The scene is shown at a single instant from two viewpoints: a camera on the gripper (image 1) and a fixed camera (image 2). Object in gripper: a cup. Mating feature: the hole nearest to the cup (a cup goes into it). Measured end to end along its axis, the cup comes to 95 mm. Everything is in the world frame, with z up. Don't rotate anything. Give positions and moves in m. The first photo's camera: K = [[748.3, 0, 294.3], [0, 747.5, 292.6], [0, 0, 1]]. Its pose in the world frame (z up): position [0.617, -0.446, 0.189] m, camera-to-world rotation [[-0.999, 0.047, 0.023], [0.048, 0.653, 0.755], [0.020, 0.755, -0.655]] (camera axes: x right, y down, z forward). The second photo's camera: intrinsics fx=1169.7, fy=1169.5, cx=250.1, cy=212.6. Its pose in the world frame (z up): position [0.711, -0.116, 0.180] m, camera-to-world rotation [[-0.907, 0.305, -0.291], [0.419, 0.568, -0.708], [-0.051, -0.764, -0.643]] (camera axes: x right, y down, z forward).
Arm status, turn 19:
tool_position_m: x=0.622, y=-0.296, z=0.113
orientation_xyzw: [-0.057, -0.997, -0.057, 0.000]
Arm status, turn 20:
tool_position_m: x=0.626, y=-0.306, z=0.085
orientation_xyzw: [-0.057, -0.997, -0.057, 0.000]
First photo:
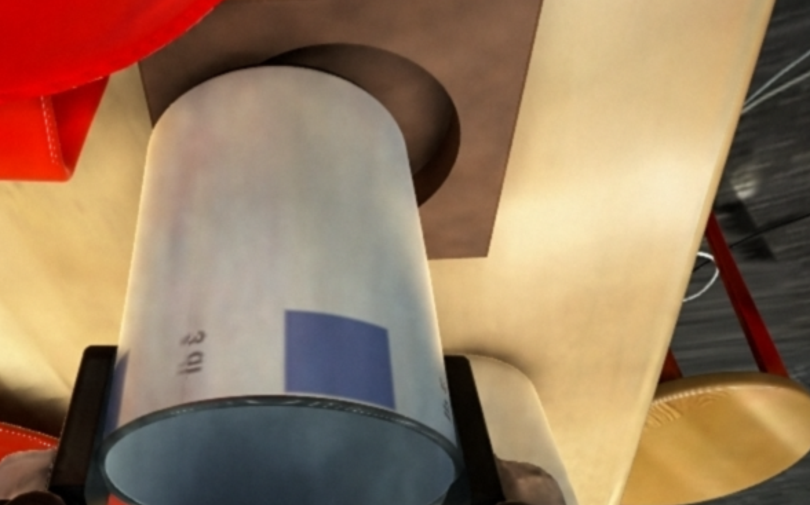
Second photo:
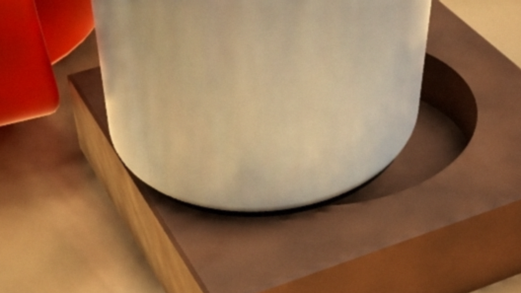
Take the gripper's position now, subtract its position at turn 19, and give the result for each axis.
x=0.004, y=-0.010, z=-0.028

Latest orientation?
[-0.057, -0.997, -0.057, 0.000]
